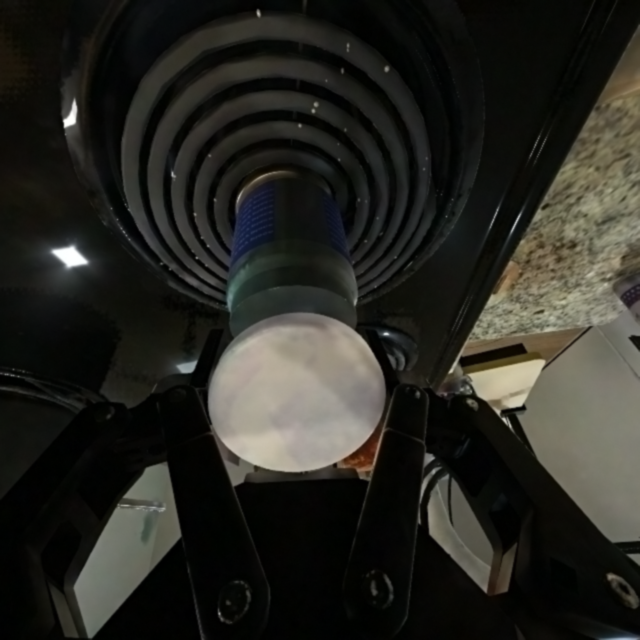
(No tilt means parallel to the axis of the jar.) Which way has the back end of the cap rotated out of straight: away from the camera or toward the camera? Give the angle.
Toward the camera, 33°
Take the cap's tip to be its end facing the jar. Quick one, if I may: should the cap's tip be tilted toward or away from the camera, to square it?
Toward
